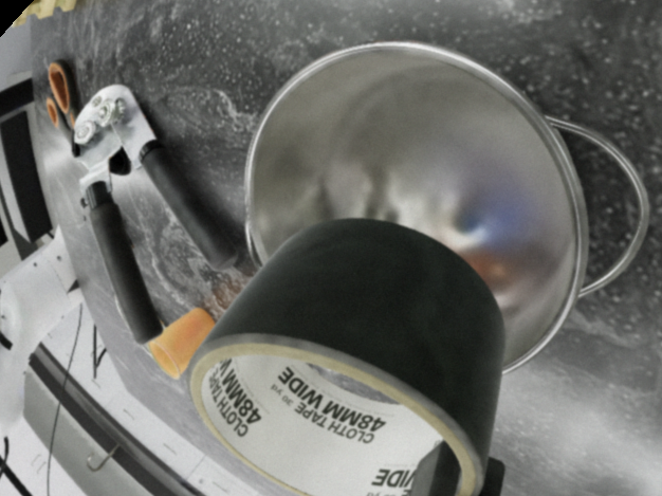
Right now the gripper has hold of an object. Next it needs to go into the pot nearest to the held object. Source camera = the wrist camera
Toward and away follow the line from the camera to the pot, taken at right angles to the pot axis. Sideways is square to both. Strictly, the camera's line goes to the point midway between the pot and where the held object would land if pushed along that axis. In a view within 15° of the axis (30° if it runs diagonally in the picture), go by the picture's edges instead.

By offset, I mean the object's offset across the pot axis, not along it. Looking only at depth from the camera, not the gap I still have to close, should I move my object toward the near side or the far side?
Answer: Toward the near side.
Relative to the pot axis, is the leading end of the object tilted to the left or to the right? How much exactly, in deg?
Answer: Left, 11°
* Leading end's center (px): [375, 333]
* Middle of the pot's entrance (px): [382, 239]
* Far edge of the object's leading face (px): [321, 384]
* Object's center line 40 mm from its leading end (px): [333, 429]
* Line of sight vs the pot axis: 38°
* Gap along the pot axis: 9.6 mm
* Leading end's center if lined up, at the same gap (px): [366, 252]
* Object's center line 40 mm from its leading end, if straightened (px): [308, 416]
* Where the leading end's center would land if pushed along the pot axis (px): [389, 318]
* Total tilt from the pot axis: 12°
